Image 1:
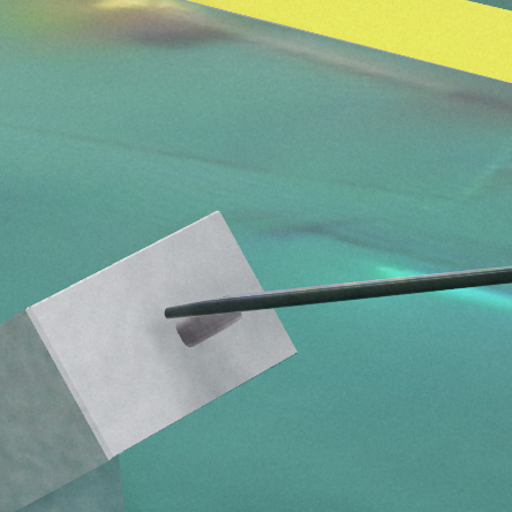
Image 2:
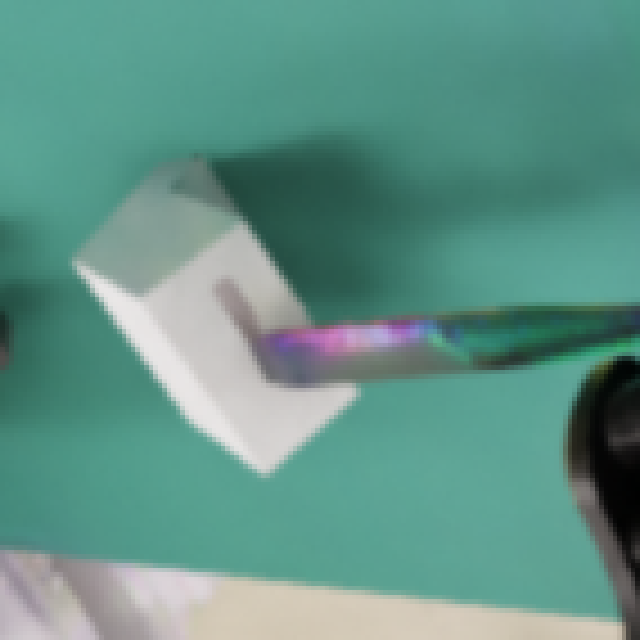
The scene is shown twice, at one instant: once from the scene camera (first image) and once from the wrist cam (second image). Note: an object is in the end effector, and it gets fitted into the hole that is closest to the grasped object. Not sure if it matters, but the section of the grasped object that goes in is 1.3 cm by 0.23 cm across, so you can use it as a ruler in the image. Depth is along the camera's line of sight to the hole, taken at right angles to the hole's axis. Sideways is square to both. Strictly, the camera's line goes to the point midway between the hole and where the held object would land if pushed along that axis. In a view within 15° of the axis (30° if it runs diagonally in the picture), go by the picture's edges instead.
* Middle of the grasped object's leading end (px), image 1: (182, 310)
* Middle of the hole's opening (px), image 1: (209, 321)
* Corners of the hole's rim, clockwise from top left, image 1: (172, 323), (230, 292), (244, 318), (187, 350)
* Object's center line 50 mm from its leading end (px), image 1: (466, 280)
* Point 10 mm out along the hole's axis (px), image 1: (252, 297)
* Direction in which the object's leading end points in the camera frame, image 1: [-0.82, 0.08, 0.56]
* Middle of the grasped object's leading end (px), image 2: (260, 361)
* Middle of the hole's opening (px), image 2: (238, 309)
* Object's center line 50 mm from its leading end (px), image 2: (426, 345)
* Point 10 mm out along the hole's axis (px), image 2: (258, 319)
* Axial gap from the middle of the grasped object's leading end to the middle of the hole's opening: 5.1 mm
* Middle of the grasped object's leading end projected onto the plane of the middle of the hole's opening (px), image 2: (250, 355)
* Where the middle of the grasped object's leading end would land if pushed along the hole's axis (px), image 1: (160, 322)

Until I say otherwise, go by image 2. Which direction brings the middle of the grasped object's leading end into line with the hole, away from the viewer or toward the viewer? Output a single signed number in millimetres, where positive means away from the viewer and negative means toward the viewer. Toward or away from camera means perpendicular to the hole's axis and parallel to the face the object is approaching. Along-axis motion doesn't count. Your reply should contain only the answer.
-7.8

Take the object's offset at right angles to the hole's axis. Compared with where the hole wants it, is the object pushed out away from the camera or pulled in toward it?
Pushed out

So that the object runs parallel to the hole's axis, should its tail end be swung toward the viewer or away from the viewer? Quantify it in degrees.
Toward, 3.1°

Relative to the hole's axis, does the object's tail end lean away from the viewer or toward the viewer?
Away

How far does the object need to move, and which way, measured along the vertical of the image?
6.9 mm toward the top

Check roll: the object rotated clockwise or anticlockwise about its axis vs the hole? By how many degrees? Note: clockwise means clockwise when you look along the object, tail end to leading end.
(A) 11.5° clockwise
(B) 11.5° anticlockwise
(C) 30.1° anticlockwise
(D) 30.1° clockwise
A

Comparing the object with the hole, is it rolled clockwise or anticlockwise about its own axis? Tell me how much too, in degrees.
Clockwise, 11.5°

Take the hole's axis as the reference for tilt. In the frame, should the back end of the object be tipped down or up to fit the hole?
down

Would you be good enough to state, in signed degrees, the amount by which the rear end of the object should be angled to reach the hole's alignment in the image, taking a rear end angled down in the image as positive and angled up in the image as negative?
+19.5°
